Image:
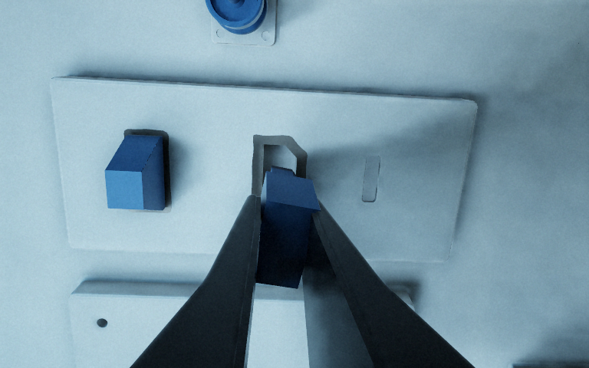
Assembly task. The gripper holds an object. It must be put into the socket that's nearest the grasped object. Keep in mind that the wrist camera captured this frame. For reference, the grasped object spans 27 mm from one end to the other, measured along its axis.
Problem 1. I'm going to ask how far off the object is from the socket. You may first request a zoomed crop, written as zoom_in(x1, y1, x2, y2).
zoom_in(210, 70, 400, 260)
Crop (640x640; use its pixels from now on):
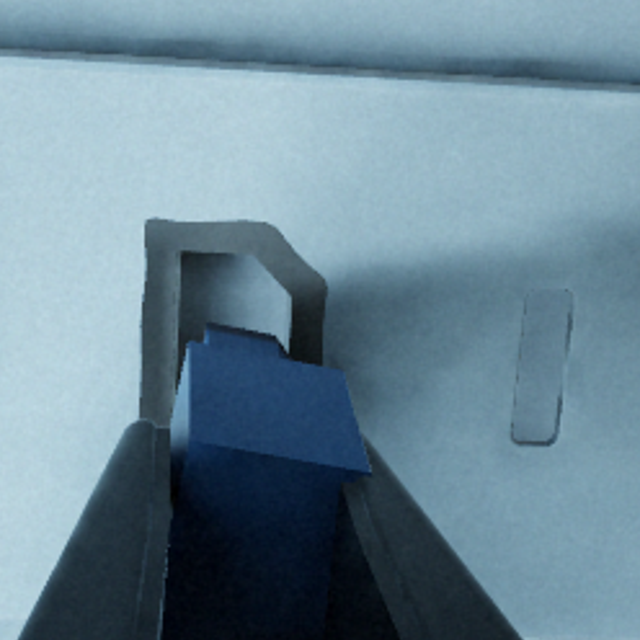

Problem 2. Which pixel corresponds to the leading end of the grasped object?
(231, 420)

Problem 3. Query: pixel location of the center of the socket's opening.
(230, 359)

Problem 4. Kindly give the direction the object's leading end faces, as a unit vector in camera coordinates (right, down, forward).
[-0.07, -0.41, 0.91]

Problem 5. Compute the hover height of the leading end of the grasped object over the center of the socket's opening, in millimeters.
4.0 mm

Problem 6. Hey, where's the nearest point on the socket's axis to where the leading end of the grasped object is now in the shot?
(230, 372)

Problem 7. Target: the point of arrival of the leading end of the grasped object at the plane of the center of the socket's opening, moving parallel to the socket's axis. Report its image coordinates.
(231, 406)

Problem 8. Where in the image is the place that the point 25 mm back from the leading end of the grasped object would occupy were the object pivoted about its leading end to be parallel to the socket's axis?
(229, 540)

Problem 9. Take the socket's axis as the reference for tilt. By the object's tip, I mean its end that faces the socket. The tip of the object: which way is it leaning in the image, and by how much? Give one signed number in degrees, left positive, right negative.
2.4°

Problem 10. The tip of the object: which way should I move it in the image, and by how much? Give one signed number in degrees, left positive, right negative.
-2.4°

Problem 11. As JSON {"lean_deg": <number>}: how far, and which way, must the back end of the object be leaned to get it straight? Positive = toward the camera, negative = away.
{"lean_deg": 7.2}

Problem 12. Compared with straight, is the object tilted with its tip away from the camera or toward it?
It's tilted with its tip toward the camera.

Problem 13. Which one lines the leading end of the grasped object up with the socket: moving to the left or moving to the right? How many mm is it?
Left, 0.2 mm

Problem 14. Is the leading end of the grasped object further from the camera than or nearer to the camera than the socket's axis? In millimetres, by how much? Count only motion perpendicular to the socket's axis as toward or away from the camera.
Further, 4.2 mm

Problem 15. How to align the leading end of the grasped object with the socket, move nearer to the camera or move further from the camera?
Nearer
